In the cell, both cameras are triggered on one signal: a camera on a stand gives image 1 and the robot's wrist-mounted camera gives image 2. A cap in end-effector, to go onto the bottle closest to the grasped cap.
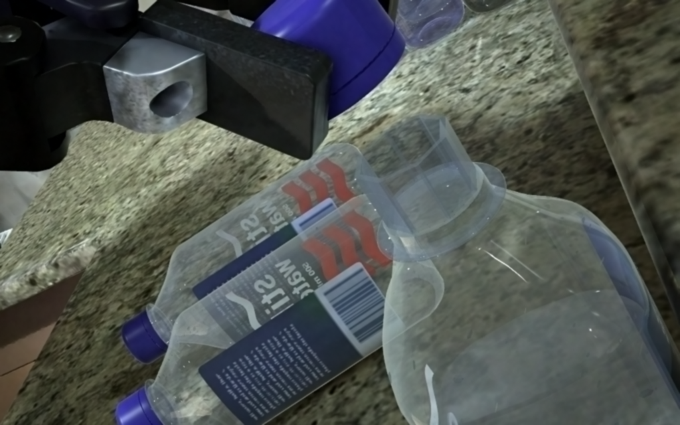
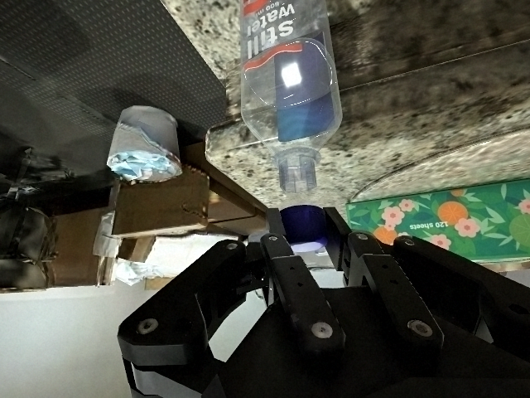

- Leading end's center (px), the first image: (348, 81)
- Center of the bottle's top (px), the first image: (399, 147)
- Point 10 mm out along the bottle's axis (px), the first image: (376, 111)
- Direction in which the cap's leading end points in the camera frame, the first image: [0.60, 0.70, 0.39]
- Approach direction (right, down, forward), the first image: [0.51, 0.73, 0.45]
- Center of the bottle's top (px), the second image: (298, 186)
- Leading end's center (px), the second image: (300, 214)
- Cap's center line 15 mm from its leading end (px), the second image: (302, 237)
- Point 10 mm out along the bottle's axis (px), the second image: (299, 201)
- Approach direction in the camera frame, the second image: [-0.04, -0.95, 0.32]
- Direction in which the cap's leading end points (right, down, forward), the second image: [-0.03, -0.91, 0.42]
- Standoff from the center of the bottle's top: 18.7 mm
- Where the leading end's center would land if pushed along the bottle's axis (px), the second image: (298, 185)
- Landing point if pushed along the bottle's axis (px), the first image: (392, 149)
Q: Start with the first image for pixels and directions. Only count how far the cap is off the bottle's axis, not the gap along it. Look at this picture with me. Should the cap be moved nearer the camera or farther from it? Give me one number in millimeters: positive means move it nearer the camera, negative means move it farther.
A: +0.8 mm
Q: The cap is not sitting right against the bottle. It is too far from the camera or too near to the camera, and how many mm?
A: Too far from the camera, by 0.8 mm.
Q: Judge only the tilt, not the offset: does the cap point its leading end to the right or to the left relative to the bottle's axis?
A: Right
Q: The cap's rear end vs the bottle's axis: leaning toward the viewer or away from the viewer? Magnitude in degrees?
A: Away, 3 deg
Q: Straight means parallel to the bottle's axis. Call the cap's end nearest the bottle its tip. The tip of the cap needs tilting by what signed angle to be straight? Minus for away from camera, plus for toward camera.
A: -3°
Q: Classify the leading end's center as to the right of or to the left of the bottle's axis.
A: Left
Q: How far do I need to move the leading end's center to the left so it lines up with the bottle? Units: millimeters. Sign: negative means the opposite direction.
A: -1.7
